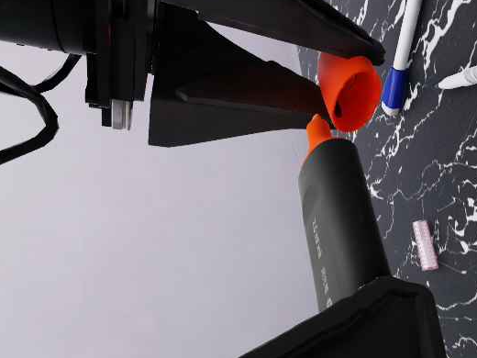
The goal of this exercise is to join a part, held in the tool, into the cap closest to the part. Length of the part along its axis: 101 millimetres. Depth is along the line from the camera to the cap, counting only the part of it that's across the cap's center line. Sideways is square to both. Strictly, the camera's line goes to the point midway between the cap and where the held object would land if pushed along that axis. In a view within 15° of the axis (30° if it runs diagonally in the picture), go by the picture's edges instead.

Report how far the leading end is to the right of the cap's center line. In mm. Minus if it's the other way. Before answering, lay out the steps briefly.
Leading end at (315, 115), cap at (356, 102)
Gap along the axis ≈ 2.9 mm
Pushed straight in, it lands at (313, 111)
Its miss has a component of 42.6 px to the left
Scale that way ≈ 2.8 px/mm
Offset = 42.6 / 2.8 = 15.2 mm
Final answer: -15.2
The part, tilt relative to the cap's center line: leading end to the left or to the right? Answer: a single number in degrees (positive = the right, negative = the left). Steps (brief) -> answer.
Leading end at (315, 115)
50 mm back along its center line: (339, 230)
If it were straight, that would be at (352, 220)
The difference has a component of 15.9 px to the left
At about 3.66 px/mm, that's 15.9 / 3.66 = 4.3 mm
Its tail end leans asin(4.3 / 50) = 5° that way, so its leading end points to the right
Final answer: 5
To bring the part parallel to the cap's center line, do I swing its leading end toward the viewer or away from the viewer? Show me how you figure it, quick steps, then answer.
Leading end at (315, 115)
50 mm back along its center line: (339, 230)
If it were straight, that would be at (352, 220)
The difference has a component of 4.9 px away from the viewer
At about 2.3 px/mm, that's 4.9 / 2.3 = 2.1 mm
Its tail end leans asin(2.1 / 50) = 2° that way, so its leading end points toward the viewer
Final answer: Away
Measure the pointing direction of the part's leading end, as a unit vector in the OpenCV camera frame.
[-0.12, -0.75, 0.65]
